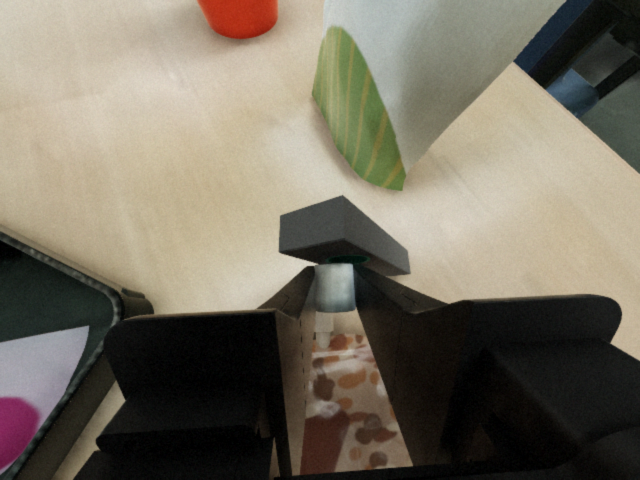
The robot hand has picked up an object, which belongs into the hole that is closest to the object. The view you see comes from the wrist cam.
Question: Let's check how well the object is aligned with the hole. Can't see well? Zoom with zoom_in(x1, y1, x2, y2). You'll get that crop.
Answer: zoom_in(260, 230, 380, 350)
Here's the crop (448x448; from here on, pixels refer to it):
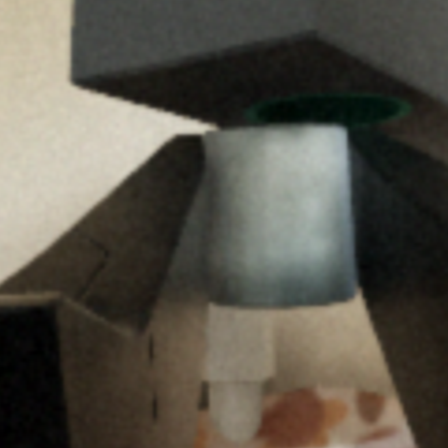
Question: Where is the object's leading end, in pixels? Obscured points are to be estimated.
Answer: (273, 129)
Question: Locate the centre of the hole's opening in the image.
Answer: (327, 112)
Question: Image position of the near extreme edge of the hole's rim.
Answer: (328, 95)
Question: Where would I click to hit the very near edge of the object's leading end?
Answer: (270, 122)
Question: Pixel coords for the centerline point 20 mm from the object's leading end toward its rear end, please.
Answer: (281, 288)
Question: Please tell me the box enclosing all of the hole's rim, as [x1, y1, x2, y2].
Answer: [254, 95, 401, 127]
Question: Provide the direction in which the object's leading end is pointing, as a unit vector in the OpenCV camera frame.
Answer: [-0.03, -0.98, 0.21]
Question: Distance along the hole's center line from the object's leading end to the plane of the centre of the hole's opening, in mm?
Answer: 3.0 mm
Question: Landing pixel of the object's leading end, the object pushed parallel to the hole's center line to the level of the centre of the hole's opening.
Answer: (272, 107)
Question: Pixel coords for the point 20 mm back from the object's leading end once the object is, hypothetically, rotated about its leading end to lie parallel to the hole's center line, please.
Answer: (278, 289)
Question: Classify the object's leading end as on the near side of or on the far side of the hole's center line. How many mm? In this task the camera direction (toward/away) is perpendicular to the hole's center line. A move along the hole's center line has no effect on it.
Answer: Can't tell exactly from this view: somewhere between 9.0 mm to the near side and 1.0 mm to the far side. A closer look or another angle would help.
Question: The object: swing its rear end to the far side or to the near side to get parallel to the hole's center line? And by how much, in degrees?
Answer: Near side, 6°
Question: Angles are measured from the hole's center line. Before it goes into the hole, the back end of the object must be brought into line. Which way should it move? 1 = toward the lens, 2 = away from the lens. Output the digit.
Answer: 1
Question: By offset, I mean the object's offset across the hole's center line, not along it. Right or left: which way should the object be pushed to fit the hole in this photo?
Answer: It should be pushed to the right.
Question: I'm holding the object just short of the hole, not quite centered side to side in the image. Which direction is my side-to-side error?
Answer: Leftward.
